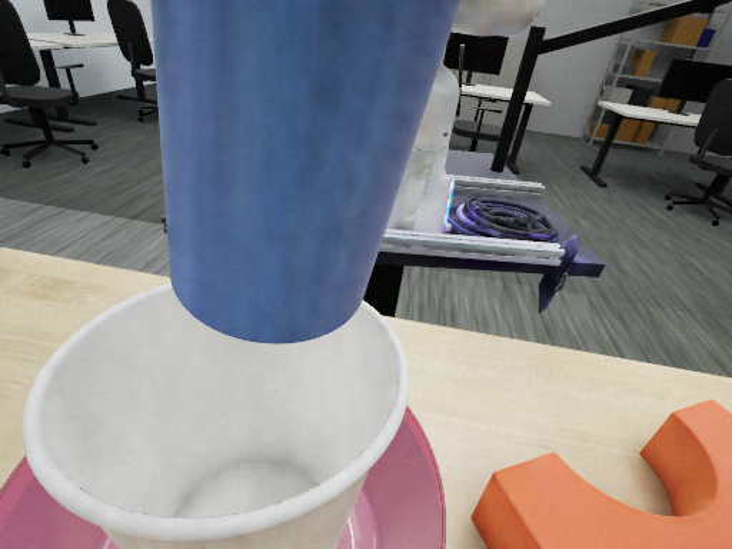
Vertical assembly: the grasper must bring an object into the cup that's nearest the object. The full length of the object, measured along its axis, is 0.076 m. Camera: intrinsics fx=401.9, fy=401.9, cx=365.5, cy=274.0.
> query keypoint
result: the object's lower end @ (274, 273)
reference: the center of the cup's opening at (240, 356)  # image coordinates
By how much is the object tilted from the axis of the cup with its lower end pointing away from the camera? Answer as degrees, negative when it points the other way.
8.7
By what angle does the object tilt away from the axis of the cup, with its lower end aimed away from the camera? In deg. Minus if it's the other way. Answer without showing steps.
8.7
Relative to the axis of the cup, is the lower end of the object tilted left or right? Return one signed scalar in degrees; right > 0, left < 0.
-6.0
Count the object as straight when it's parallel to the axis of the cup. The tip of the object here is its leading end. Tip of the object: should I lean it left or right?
Right.
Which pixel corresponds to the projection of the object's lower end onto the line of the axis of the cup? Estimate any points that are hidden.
(236, 279)
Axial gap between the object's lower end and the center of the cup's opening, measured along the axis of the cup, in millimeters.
21.8 mm
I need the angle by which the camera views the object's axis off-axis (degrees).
49.1°
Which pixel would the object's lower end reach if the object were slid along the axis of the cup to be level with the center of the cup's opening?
(273, 349)
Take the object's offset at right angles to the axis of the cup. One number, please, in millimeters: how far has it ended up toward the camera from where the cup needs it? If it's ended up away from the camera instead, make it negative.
-1.7 mm
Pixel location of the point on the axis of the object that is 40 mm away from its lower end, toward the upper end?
(304, 79)
